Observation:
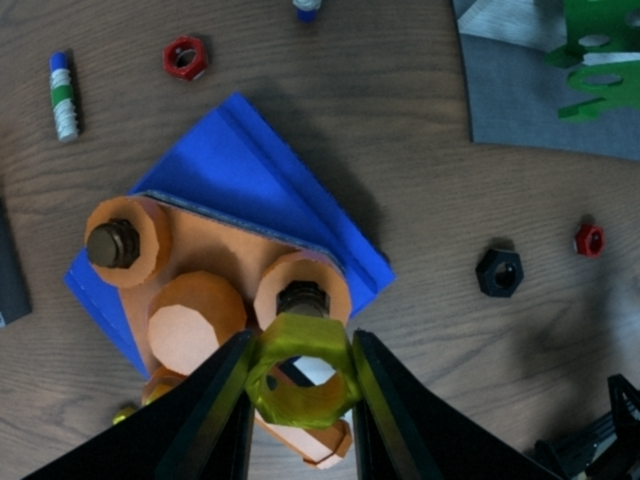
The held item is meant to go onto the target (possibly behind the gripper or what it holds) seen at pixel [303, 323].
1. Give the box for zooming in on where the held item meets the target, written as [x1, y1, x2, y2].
[230, 260, 390, 420]
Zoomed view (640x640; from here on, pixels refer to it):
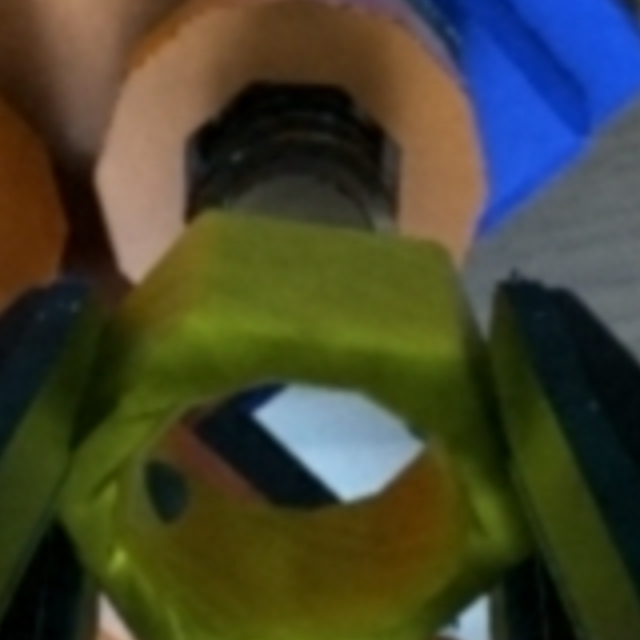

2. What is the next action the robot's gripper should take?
Swing the held item's back end 6° towards the camera, pivoting on its leading end. Then slide it straight on.

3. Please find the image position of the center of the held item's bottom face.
[295, 393]

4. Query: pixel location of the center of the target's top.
[295, 255]

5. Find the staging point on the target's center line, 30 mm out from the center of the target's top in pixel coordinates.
[298, 404]

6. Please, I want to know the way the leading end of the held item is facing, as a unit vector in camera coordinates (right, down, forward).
[-0.03, -0.23, 0.97]

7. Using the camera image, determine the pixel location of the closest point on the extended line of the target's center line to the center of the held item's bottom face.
[297, 392]

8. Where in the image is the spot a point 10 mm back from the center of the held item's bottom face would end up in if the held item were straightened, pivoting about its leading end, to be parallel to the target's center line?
[296, 460]

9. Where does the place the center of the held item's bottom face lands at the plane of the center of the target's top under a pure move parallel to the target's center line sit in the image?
[292, 255]
